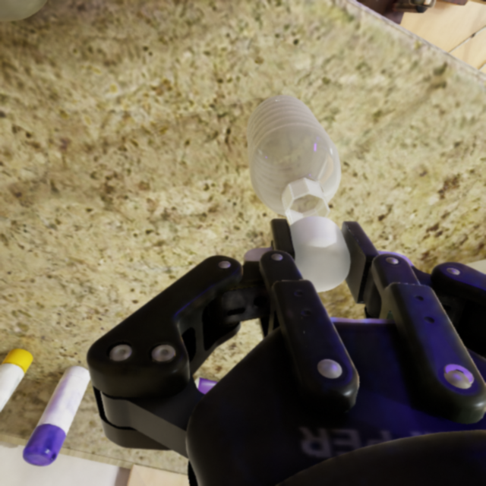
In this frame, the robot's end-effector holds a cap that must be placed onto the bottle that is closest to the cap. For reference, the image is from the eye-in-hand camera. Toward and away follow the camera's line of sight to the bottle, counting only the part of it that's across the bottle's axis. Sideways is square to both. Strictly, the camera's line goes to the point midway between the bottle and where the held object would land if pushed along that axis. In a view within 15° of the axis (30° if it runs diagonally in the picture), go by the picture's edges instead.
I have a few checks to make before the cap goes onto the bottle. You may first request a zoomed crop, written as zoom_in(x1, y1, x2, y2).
zoom_in(260, 150, 400, 290)
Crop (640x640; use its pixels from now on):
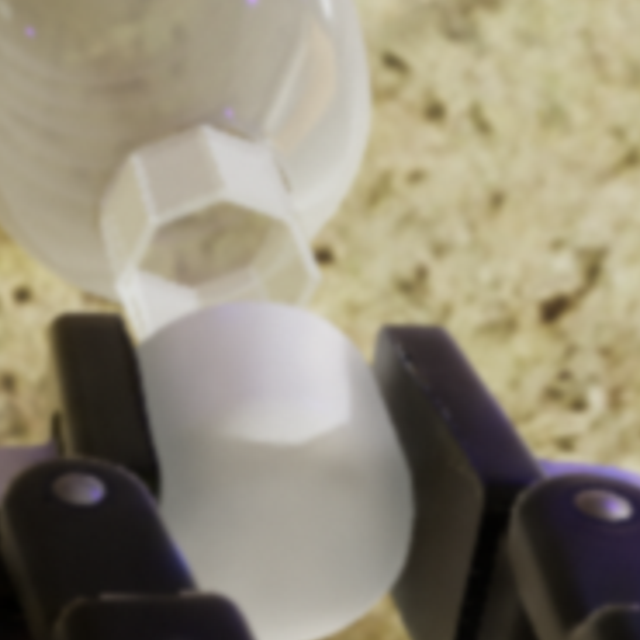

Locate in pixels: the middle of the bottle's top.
(218, 283)

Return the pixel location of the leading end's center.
(238, 422)

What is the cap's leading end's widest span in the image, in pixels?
280 px

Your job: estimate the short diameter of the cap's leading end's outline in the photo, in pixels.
233 px

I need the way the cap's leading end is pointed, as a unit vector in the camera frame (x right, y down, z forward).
[0.02, -0.52, 0.85]

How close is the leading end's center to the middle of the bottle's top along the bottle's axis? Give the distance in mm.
22 mm

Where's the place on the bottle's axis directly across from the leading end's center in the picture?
(251, 383)

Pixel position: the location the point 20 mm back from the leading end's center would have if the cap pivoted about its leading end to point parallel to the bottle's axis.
(273, 536)

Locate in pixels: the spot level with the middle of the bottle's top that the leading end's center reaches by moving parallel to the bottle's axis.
(207, 319)

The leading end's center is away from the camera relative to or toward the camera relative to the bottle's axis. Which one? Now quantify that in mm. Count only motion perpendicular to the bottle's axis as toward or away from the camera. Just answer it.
away, 4 mm

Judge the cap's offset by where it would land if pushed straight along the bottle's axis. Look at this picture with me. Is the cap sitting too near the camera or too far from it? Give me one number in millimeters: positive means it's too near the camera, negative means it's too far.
-4 mm

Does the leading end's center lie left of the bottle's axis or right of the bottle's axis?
left
